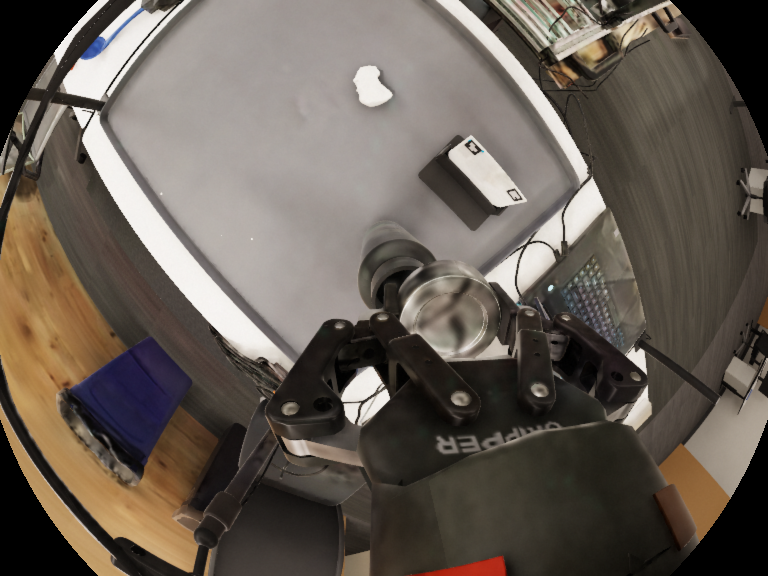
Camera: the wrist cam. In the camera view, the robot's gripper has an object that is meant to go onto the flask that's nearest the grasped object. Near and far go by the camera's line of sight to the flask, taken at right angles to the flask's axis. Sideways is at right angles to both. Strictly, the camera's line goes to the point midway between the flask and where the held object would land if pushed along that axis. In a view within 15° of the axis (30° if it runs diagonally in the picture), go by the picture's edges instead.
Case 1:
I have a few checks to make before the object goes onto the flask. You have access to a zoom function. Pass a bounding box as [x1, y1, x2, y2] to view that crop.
[350, 160, 570, 380]
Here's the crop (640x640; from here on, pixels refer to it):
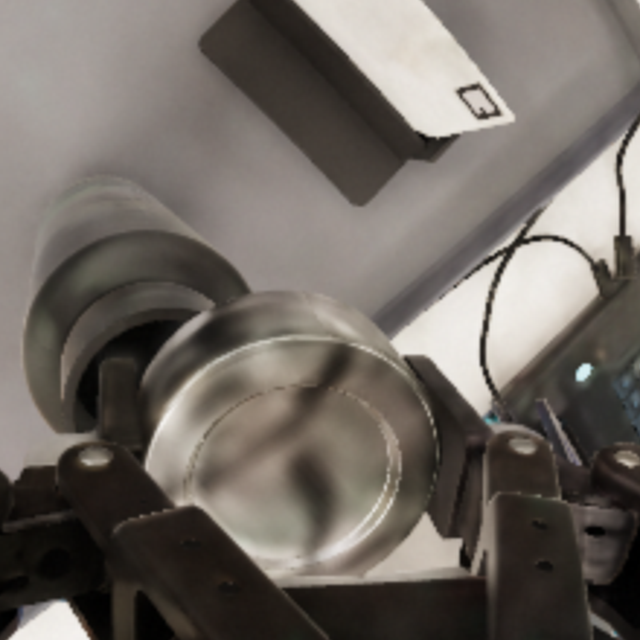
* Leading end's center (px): [273, 422]
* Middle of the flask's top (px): [166, 409]
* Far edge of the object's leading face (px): [322, 521]
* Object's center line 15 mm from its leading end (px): [287, 461]
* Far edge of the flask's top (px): [212, 491]
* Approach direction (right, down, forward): [-0.06, -0.31, 0.95]
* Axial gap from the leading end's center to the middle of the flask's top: 28.9 mm
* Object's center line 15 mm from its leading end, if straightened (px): [293, 451]

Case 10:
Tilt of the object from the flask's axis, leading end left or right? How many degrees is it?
Right, 7°

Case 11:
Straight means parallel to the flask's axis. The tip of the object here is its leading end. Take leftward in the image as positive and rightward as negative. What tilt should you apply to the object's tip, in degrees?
7°

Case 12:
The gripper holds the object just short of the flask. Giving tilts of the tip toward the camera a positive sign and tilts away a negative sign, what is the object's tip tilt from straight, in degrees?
+5°

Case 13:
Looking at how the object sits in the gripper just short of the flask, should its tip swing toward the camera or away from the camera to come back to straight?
Its tip should swing 5° away from the camera.
